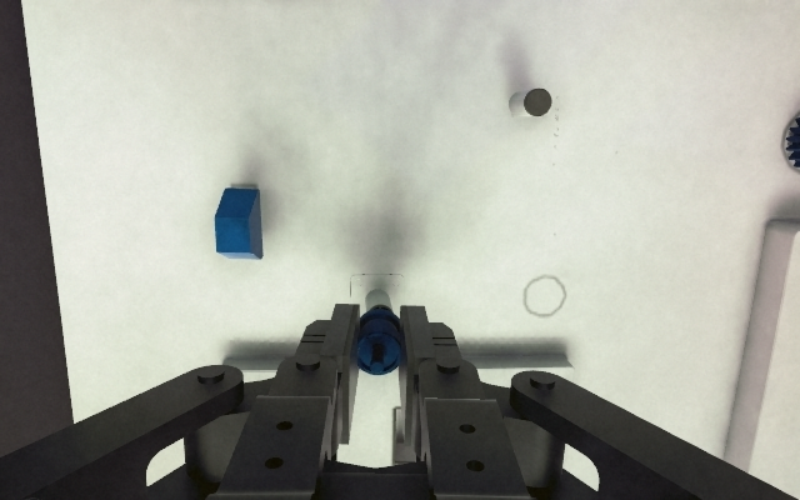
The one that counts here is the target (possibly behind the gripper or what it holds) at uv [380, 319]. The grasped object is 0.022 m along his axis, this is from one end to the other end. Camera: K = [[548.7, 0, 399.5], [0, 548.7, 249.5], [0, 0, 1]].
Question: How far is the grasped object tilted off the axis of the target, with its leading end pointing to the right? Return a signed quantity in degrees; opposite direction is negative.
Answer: 4

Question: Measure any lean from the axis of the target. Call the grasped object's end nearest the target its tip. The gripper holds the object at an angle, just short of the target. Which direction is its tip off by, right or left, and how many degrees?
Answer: Right, 4 degrees

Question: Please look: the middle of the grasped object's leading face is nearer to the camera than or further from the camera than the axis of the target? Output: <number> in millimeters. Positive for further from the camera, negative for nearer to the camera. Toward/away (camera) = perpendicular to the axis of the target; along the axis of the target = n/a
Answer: 2.6

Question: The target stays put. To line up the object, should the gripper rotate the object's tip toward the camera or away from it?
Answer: Rotate the tip 4° away from the camera.

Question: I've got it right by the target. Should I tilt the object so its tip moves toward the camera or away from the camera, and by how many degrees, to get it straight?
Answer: Tip away from the camera, 4°

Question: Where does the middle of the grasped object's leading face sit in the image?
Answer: [379, 329]

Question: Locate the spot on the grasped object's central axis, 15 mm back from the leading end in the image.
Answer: [378, 353]

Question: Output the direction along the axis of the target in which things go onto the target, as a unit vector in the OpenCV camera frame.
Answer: [-0.07, -0.23, 0.97]

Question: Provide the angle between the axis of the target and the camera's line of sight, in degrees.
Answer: 21

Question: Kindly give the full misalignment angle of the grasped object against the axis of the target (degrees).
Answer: 5
